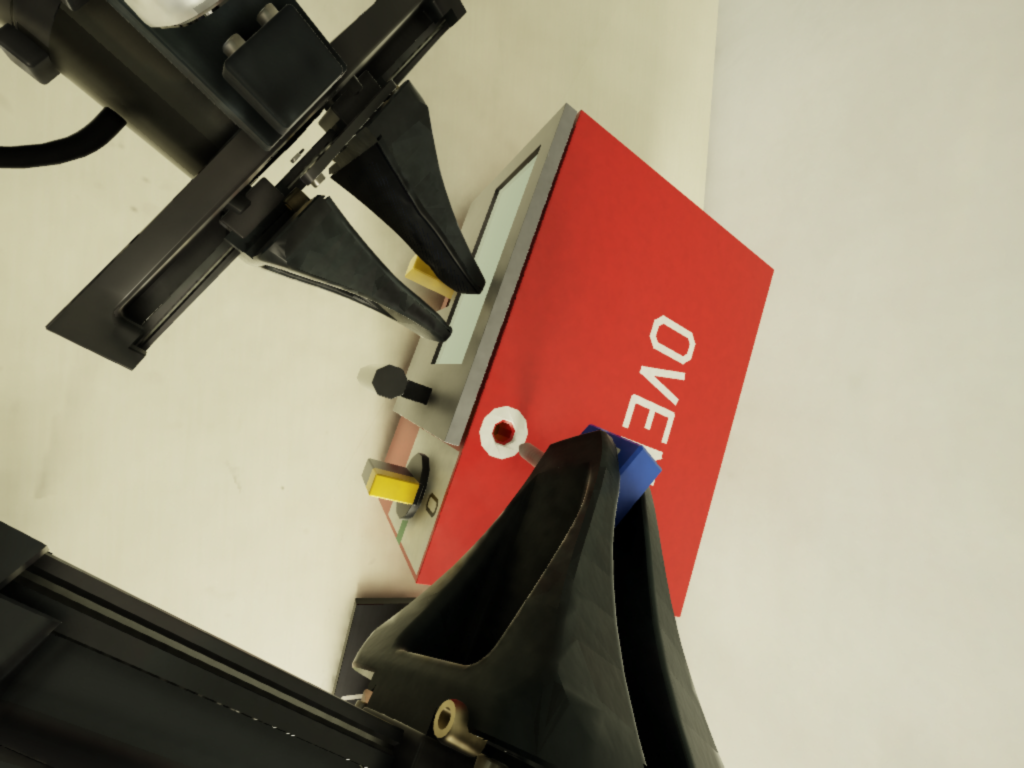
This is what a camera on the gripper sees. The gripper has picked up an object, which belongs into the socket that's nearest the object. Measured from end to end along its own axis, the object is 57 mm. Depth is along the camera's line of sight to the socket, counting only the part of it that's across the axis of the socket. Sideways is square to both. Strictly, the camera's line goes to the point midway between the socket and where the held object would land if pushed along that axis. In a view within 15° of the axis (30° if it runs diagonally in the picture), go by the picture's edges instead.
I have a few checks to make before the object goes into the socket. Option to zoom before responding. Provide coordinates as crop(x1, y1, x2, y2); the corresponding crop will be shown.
crop(450, 390, 550, 490)
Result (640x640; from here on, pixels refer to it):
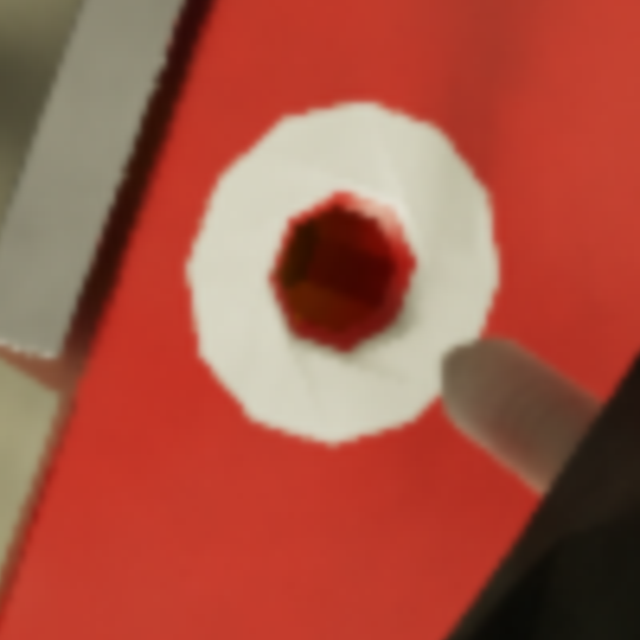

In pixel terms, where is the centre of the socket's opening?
[348, 272]

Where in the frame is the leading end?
[455, 362]

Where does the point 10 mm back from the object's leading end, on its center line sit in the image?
[524, 412]

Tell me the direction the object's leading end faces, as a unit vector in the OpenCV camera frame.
[-0.37, -0.14, 0.92]

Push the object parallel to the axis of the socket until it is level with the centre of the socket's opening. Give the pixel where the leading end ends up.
[431, 352]

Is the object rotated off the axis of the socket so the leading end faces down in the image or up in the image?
Up

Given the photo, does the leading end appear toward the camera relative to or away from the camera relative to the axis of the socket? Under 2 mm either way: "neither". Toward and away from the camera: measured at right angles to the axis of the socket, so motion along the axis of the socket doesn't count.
Away
